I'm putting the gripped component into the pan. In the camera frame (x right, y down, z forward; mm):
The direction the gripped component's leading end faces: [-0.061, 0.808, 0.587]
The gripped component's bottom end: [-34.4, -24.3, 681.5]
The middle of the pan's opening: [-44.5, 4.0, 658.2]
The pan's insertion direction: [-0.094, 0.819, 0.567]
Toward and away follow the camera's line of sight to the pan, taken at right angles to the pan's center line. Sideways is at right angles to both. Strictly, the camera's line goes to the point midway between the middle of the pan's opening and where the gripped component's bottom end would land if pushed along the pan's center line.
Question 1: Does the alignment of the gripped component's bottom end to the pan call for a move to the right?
No

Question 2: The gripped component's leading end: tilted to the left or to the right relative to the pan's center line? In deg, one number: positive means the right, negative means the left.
+1.9

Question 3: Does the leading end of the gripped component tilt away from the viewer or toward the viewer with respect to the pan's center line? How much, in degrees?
1.3 degrees away

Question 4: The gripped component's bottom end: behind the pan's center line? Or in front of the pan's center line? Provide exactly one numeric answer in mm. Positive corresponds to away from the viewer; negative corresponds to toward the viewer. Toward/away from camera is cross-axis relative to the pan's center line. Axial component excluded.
+35.2
